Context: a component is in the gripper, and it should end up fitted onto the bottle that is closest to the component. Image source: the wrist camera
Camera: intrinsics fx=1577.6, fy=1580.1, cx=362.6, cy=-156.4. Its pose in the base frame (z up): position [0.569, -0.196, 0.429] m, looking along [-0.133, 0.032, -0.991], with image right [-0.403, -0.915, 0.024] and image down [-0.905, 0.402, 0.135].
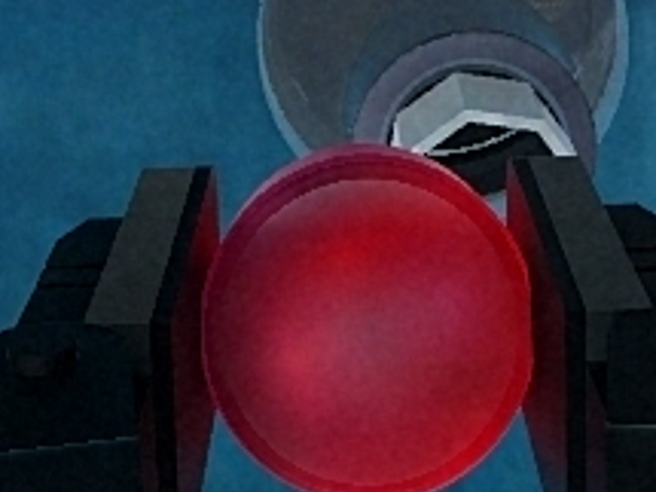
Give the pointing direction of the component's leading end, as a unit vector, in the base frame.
[-0.25, 0.10, -0.96]
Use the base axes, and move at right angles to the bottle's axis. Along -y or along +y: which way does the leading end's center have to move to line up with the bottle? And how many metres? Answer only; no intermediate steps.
-y, 0.0133 m
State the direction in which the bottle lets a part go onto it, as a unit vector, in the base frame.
[0.00, 0.00, -1.00]
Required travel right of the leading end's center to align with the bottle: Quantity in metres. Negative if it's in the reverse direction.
0.0151
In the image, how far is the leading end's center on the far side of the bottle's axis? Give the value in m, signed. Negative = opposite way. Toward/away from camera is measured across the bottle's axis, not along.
-0.0060
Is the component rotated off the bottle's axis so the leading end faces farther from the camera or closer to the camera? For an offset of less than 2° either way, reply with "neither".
farther
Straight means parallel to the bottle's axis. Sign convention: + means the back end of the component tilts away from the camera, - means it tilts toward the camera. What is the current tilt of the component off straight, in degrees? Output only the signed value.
-15
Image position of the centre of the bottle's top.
[490, 205]
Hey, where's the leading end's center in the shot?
[364, 297]
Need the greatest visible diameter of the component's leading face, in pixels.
312 px
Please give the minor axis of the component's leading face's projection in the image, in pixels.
300 px
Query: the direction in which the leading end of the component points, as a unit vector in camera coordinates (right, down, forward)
[-0.02, 0.13, 0.99]
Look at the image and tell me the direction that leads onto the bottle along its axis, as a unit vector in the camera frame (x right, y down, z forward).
[-0.02, -0.14, 0.99]
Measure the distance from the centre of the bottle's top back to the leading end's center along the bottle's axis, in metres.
0.0332 m
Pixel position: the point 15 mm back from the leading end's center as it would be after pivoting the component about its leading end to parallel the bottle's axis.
[368, 367]
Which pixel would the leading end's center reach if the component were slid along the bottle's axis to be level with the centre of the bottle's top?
[357, 180]
